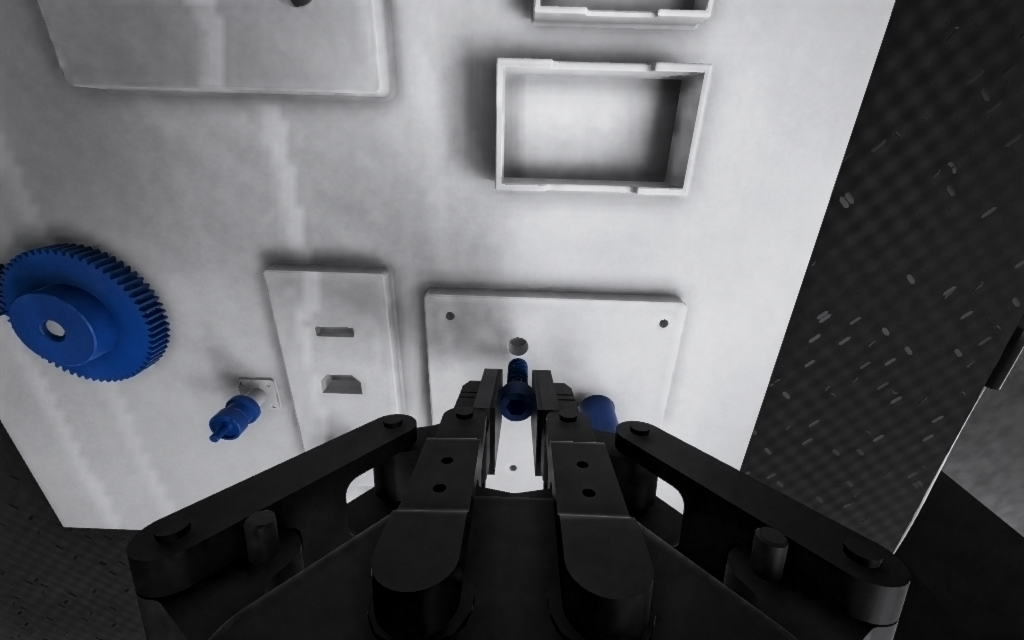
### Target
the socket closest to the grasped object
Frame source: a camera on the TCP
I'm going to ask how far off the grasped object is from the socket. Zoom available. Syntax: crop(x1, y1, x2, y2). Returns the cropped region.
crop(470, 320, 570, 420)
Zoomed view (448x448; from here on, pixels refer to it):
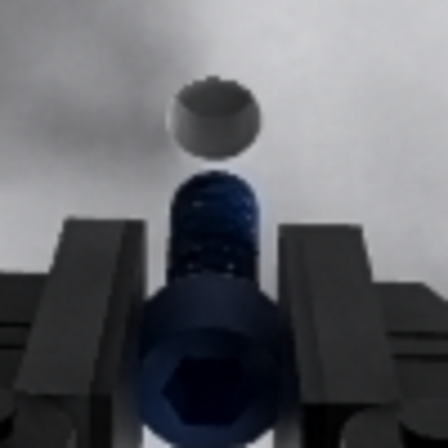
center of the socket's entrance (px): (214,120)
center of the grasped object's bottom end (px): (214,207)
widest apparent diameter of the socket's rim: 91 px
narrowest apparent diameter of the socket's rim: 80 px
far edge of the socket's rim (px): (213,160)
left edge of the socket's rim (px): (168,119)
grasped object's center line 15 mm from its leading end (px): (211,298)
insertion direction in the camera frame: [0.02, -0.41, 0.91]
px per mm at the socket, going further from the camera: 9.1
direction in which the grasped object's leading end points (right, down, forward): [0.03, -0.43, 0.90]
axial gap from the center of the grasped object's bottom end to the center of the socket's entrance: 9.0 mm
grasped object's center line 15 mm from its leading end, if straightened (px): (213,295)
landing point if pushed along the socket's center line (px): (215,159)
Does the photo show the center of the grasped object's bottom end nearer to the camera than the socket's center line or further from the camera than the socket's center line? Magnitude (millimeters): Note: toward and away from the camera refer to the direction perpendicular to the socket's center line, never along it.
4.4 mm further
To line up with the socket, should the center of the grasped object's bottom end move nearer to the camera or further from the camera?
nearer
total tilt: 1.1°
